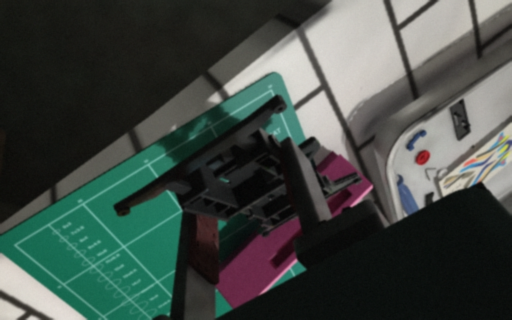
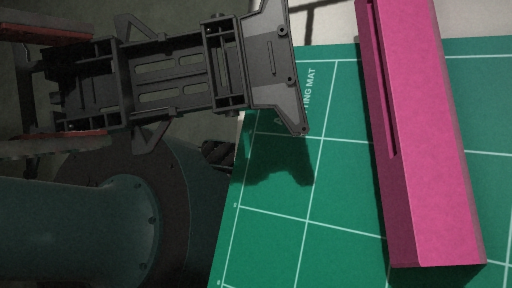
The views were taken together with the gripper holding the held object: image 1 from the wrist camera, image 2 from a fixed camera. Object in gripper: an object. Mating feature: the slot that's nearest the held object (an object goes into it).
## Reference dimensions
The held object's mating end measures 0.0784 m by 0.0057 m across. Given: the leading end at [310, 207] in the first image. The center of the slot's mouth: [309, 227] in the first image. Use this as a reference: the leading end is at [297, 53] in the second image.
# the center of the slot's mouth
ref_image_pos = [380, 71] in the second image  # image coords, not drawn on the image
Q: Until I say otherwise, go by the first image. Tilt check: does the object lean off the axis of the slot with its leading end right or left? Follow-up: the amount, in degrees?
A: Right, 9.7 degrees

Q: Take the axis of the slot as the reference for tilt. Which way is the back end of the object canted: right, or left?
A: It's canted left.

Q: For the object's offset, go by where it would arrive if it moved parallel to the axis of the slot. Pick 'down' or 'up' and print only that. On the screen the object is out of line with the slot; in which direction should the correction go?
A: down

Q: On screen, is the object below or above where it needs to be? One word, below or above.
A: above

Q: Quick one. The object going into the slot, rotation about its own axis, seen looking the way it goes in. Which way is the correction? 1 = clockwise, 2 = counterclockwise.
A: 2

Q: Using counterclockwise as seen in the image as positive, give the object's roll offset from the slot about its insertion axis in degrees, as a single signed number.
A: -15.5

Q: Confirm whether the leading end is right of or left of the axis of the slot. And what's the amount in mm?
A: Right, 7 mm

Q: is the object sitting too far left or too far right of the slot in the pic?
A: too far right

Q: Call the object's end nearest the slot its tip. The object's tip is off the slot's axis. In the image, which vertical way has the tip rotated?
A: Down

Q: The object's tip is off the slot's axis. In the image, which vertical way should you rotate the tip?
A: Up
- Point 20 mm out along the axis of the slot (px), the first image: [305, 227]
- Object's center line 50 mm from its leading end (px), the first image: [283, 193]
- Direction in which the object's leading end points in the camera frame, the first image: [0.43, 0.25, 0.87]
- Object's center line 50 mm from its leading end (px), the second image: [198, 71]
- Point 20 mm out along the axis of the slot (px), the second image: [337, 73]
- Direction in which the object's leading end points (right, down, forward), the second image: [0.98, -0.15, -0.13]
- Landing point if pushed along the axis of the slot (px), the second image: [373, 50]
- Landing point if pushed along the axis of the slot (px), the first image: [317, 210]
